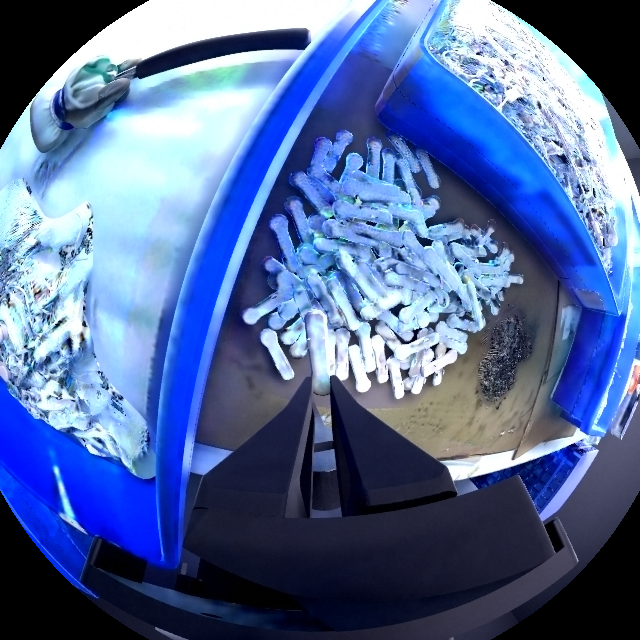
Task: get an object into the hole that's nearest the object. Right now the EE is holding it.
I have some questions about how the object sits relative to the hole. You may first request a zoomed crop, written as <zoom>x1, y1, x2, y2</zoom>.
<zoom>210, 280, 410, 480</zoom>
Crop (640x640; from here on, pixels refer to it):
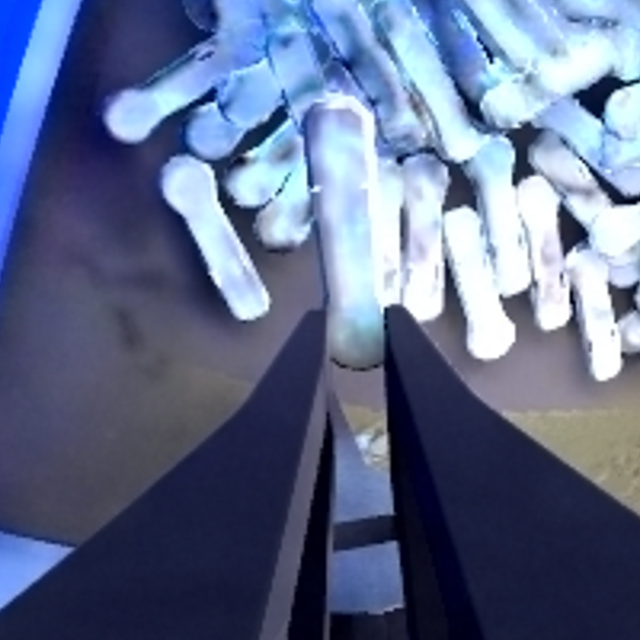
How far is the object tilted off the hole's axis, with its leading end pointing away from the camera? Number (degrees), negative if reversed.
-1
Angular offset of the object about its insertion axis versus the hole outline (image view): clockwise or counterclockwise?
clockwise
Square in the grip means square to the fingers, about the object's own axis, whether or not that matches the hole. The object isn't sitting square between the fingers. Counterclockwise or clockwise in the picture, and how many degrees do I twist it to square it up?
Counterclockwise, 7°
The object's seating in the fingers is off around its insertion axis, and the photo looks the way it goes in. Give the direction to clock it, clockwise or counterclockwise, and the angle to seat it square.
counterclockwise, 7°
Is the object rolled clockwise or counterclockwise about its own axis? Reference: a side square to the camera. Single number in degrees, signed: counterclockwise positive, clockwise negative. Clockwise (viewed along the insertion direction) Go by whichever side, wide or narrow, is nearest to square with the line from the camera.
-9
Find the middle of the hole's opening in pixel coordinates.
(353, 534)
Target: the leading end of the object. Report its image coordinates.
(362, 369)
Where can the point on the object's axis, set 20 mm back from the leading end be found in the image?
(349, 245)
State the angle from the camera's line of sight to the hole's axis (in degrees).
49
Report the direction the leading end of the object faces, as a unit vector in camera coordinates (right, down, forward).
[0.10, 0.98, 0.20]
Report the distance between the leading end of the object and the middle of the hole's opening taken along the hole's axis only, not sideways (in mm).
32.1
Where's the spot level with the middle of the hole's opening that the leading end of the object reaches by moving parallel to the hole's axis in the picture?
(378, 529)
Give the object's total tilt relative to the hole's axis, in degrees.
1
